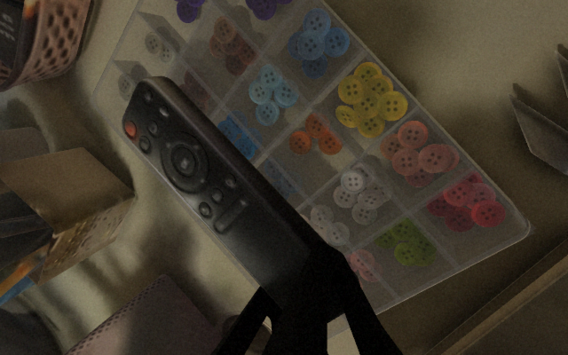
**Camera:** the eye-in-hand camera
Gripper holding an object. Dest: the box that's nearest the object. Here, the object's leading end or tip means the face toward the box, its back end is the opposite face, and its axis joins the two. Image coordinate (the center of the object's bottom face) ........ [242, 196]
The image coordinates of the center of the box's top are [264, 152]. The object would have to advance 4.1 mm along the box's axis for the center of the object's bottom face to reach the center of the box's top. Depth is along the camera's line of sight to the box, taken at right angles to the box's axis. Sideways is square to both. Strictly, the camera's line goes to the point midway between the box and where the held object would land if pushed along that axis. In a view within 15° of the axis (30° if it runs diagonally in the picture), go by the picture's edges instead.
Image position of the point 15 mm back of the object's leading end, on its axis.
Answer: [225, 208]
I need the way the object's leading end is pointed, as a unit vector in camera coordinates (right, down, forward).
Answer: [0.42, -0.32, 0.85]
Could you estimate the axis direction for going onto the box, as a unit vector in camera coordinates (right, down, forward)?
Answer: [0.37, -0.30, 0.88]
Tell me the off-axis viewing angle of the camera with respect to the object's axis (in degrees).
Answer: 39.8 degrees
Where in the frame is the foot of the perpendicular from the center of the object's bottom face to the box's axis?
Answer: [260, 154]
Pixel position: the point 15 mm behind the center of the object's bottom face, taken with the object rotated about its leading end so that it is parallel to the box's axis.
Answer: [227, 208]
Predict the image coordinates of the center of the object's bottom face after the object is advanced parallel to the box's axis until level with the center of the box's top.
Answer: [246, 194]
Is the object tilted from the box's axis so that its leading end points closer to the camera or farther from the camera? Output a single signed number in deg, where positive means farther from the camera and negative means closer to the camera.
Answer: -3.6
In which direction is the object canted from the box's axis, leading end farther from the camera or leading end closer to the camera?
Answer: Closer
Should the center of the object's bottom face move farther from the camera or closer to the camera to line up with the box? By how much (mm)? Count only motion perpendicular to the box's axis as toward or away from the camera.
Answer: Closer, 21.5 mm
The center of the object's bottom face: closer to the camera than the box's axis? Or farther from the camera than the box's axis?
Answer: Farther
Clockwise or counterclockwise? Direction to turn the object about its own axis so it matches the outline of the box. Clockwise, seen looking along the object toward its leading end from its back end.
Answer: Clockwise
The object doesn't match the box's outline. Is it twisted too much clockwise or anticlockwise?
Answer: anticlockwise
